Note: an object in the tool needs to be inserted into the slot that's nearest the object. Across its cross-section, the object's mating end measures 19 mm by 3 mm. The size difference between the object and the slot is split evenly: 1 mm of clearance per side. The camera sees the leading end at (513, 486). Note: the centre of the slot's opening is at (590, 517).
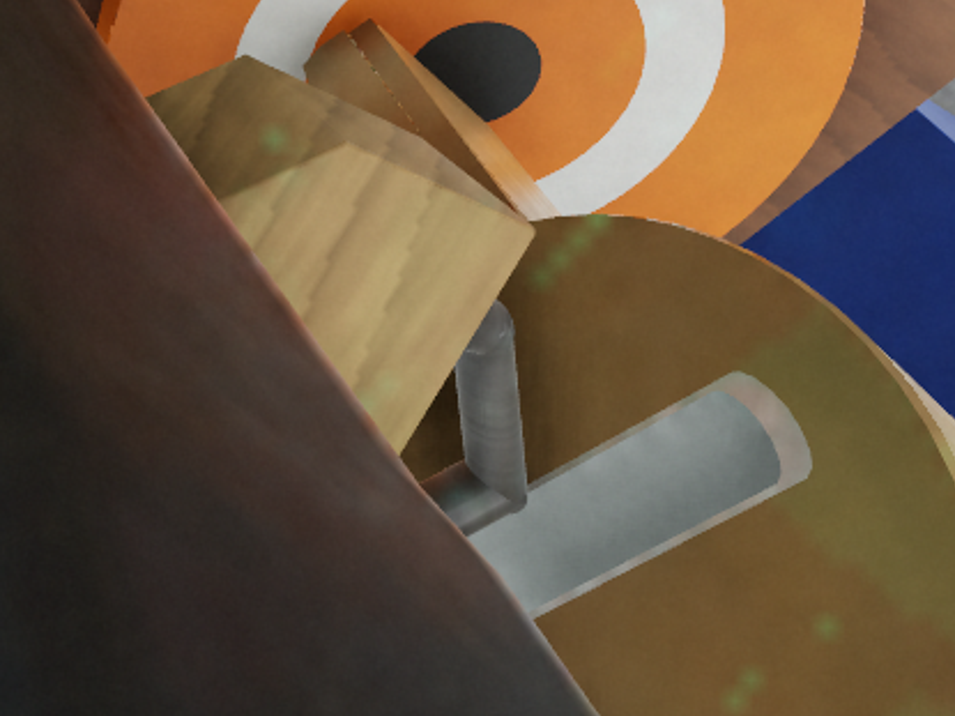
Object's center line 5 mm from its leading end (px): (456, 467)
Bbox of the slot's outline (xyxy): [424, 393, 780, 638]
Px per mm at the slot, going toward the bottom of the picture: 18.5
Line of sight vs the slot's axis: 33°
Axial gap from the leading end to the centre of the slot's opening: 2 mm
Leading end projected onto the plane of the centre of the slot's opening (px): (536, 505)
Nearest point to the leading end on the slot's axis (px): (566, 498)

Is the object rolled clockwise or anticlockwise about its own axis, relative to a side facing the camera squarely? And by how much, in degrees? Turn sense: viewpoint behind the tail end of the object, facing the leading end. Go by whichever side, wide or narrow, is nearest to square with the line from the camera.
29° clockwise

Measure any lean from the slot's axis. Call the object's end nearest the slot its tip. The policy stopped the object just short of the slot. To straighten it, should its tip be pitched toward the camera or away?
Its tip should be pitched toward the camera.

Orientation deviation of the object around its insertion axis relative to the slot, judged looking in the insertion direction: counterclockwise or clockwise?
counterclockwise

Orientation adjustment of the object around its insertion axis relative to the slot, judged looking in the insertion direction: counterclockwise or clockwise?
clockwise

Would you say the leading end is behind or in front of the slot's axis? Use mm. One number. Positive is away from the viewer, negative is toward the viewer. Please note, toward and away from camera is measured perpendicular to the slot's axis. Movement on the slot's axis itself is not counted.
3

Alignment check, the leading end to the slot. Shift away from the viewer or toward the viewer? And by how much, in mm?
3 mm toward
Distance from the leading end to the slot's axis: 3 mm
